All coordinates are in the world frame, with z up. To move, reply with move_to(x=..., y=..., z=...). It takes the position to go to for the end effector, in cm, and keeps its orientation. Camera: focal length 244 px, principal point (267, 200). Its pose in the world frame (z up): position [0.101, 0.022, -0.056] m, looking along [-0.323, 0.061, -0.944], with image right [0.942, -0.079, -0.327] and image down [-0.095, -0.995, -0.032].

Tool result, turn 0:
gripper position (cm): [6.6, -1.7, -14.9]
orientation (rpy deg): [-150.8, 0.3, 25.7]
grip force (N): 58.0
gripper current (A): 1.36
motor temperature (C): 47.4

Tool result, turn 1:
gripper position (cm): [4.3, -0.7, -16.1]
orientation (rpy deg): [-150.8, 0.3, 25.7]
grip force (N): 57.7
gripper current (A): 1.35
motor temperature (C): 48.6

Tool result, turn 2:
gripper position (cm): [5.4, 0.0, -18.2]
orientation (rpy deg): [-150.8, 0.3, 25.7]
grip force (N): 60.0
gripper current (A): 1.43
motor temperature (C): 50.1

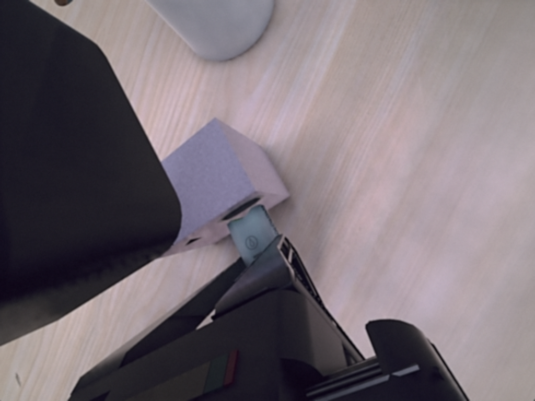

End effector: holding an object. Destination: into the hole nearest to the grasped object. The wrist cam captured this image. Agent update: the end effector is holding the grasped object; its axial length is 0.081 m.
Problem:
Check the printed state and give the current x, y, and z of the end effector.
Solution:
[5.4, 0.0, -18.2]
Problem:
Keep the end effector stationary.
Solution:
move_to(x=5.4, y=0.0, z=-18.2)
